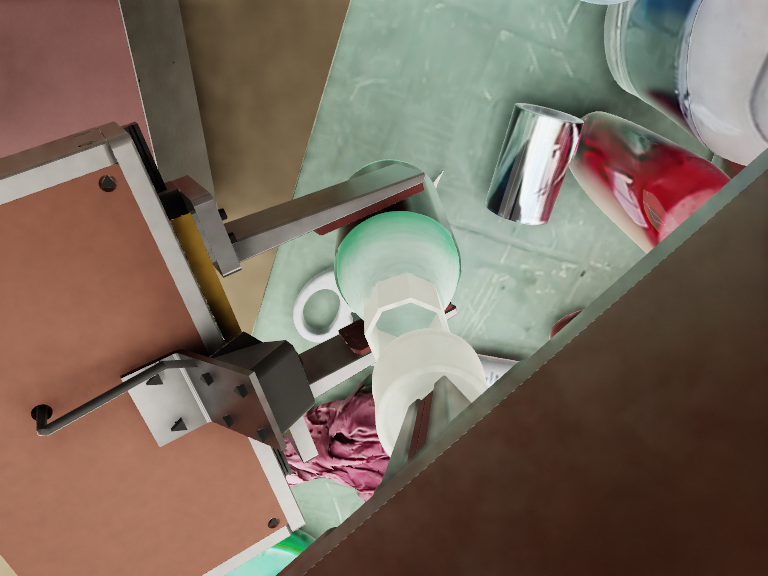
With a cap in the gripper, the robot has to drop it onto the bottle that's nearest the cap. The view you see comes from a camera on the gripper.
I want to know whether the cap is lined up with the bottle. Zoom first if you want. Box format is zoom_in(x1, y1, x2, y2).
zoom_in(320, 280, 540, 500)
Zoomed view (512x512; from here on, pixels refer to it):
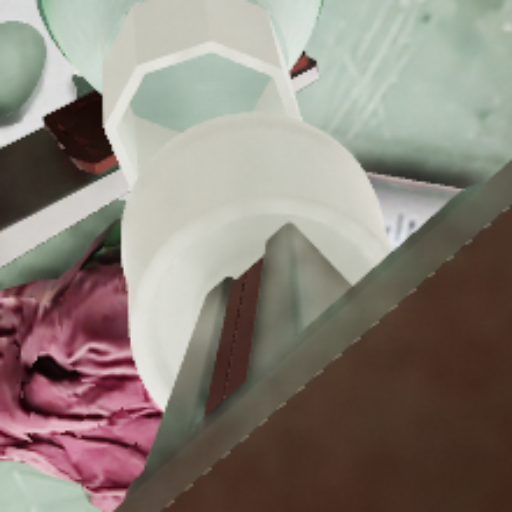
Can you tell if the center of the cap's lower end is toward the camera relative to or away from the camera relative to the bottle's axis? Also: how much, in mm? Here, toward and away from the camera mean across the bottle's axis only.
away, 5.4 mm
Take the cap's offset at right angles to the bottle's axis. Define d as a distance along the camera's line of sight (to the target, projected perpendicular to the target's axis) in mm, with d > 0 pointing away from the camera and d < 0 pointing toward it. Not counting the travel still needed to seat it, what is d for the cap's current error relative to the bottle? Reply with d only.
5.4
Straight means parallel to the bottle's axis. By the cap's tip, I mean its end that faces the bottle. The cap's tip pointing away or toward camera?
away
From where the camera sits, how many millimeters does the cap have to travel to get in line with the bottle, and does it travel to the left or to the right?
3.5 mm, to the left
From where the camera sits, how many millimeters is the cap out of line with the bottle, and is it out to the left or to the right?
3.5 mm, to the right
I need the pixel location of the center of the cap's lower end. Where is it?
[250, 232]
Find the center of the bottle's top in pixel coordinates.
[205, 130]
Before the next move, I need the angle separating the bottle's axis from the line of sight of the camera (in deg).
32°
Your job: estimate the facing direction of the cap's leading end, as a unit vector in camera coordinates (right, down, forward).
[-0.02, -0.24, 0.97]
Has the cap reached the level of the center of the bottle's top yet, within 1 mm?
no
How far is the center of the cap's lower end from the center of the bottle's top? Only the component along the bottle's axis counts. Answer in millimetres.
15.7 mm
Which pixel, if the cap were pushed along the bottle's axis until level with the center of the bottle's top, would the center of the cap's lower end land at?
[237, 161]
